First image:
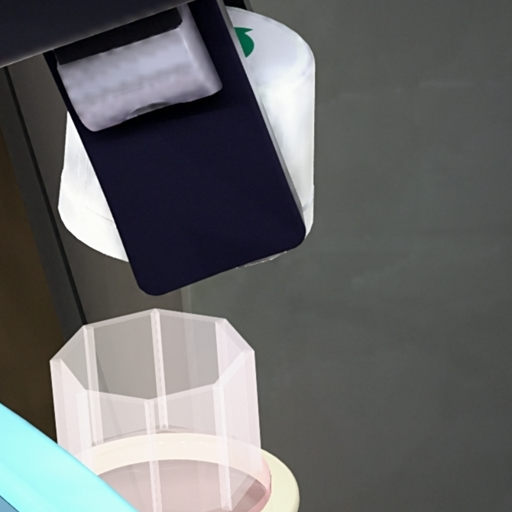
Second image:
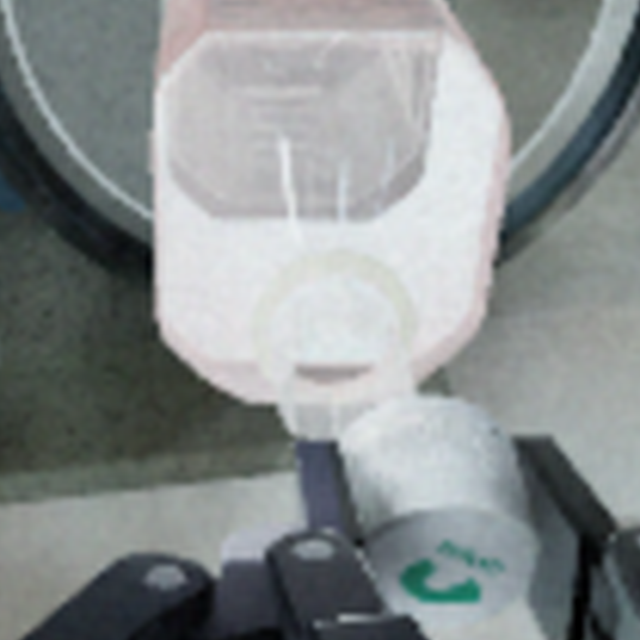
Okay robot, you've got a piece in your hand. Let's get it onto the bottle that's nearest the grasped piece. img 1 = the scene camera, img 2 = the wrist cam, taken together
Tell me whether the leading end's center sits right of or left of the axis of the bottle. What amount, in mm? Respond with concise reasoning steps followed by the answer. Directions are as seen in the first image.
Leading end at [185, 217], bottle at [152, 355]
Gap along the axis ≈ 13.1 mm
Pushed straight on, it lands at [192, 309]
Its miss has a component of 44.6 px right
Scale that way ≈ 7.94 px/mm
Offset = 44.6 / 7.94 = 5.6 mm
Answer: right, 5.6 mm

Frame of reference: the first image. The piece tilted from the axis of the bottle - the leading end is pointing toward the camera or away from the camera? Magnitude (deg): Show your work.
If it were straight, the piece would be seen about 64° from end-on
It's seen about 64° from end-on
Its back end leans 64 - 64 = 0°
Answer: 0°

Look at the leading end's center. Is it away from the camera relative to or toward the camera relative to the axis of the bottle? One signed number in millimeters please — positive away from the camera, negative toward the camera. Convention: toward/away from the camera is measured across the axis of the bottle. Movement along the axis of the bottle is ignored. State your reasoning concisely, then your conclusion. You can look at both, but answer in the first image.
The first image: leading end at [185, 217], bottle at [152, 355]
The second image: leading end at [417, 464], bottle at [345, 393]
Let g be the gap along the axis, d the offset away from the first image's camera, and s the offset to the right in the first image
s ≈ 5.6 mm
In the first image it looks 16.8 mm out along the axis: 0.88 g + 0.47 d = 16.8
In the second image it looks 10.2 mm across the axis (right is positive): 0.99 d - 0.16 s = 10.2
Solving: g = 13.1 mm, d = 11.2 mm
Answer: 11.2

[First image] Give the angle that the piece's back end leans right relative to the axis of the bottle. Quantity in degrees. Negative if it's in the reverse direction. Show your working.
Leading end at [185, 217]
10 mm back along its center line: [188, 145]
If it were straight, that would be at [179, 146]
The difference has a component of 8.8 px right
At about 8.03 px/mm, that's 8.8 / 8.03 = 1.1 mm
Its back end leans asin(1.1 / 10) = 6° that way, so its leading end points left
Answer: 6
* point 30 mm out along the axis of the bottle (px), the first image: [133, 137]
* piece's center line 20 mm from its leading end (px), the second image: [435, 557]
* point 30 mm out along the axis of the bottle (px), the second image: [362, 506]
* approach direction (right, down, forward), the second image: [0.00, -0.58, 0.81]
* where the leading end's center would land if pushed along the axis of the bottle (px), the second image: [406, 418]
